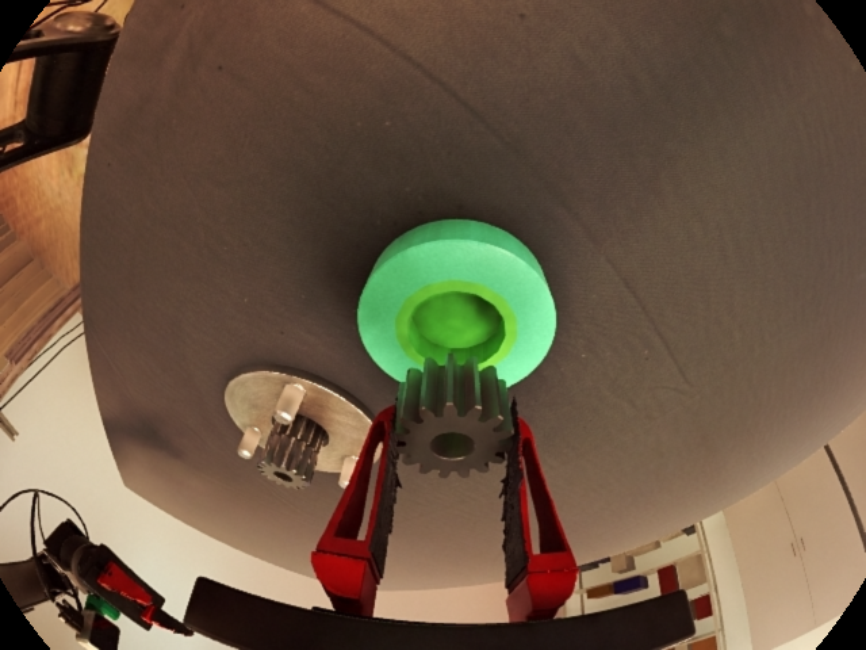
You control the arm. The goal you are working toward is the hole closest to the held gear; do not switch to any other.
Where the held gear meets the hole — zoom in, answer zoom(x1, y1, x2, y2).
zoom(340, 250, 570, 480)
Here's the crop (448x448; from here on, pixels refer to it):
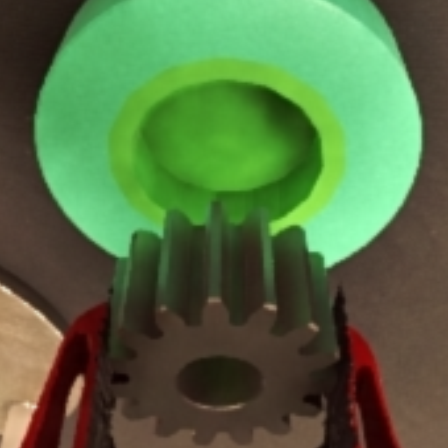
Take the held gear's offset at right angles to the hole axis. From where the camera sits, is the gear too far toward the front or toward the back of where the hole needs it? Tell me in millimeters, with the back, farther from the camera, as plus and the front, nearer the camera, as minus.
+2 mm
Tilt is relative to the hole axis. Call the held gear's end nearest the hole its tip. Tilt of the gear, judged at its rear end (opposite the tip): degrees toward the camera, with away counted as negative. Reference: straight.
5°
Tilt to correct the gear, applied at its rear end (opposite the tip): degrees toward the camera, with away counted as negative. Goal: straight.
-5°
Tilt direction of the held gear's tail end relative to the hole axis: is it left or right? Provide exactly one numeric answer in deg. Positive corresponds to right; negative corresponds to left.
2
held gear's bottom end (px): [220, 283]
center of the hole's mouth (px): [226, 161]
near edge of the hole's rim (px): [230, 79]
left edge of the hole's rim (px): [130, 157]
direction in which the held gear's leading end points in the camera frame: [0.05, -0.54, 0.84]
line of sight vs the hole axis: 40°
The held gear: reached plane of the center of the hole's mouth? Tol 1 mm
no
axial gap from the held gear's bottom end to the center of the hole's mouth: 36 mm
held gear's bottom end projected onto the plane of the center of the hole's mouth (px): [226, 168]
